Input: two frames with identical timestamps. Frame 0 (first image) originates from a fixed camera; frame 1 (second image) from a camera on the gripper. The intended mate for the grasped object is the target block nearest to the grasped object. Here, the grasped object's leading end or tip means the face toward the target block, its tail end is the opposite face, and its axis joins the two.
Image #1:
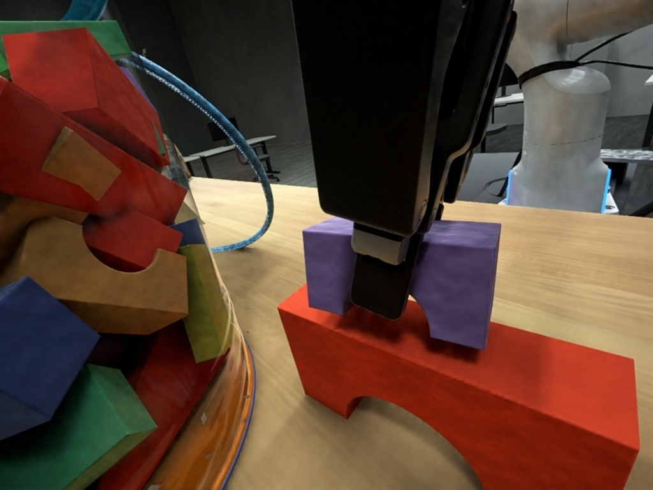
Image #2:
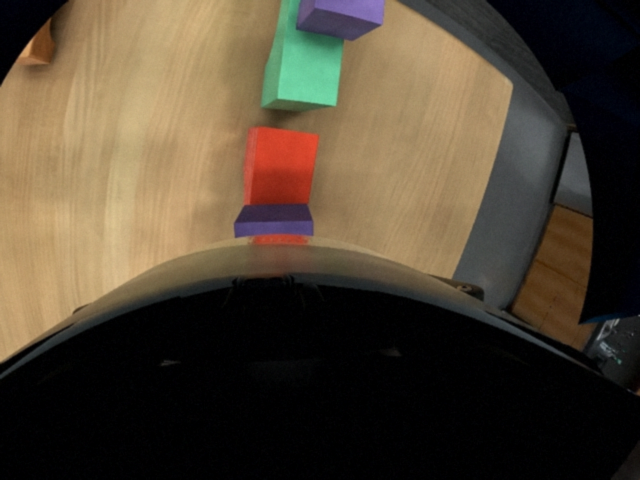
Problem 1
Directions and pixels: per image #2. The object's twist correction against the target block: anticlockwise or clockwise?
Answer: The twist correction is clockwise.
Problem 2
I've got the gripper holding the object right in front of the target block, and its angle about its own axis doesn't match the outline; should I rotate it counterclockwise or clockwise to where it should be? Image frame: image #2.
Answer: Rotate it 9° clockwise.
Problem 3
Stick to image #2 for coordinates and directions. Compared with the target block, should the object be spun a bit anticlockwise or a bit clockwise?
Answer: clockwise
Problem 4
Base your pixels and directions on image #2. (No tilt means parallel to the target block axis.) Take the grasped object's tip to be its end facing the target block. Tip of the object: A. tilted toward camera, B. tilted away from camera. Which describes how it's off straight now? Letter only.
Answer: B
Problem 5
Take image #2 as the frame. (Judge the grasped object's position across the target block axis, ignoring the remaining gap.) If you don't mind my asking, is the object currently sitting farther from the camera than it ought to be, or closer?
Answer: farther
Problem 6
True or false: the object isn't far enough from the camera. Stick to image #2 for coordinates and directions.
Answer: False
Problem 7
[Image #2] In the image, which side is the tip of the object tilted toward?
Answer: Right
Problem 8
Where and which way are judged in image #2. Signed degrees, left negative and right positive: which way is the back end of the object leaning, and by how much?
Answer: -10°
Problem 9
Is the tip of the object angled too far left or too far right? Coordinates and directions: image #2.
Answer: Too far right
